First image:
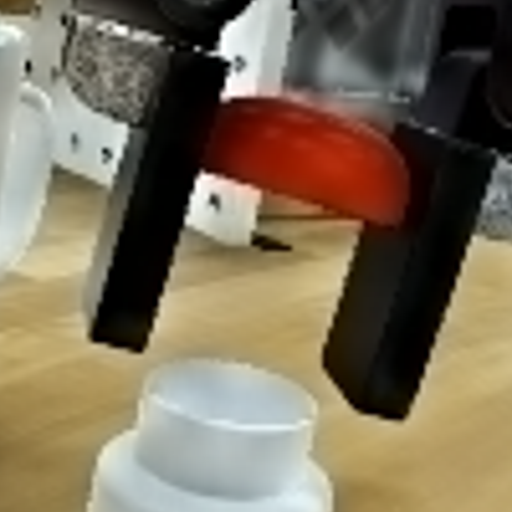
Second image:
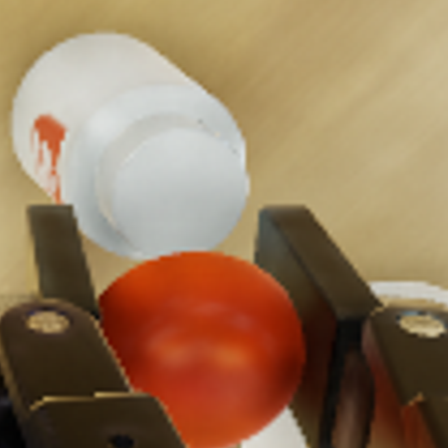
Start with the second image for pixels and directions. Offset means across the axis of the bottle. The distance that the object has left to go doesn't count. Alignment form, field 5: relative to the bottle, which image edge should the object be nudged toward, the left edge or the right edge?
Right edge
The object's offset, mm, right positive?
-6.0 mm
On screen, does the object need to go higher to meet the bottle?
Yes
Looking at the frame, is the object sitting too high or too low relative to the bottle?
Too low
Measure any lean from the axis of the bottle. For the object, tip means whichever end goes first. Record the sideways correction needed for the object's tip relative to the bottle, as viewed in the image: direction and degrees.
Left, 8°
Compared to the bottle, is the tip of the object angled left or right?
Right.
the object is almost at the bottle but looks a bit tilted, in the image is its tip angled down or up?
its tip is angled up.
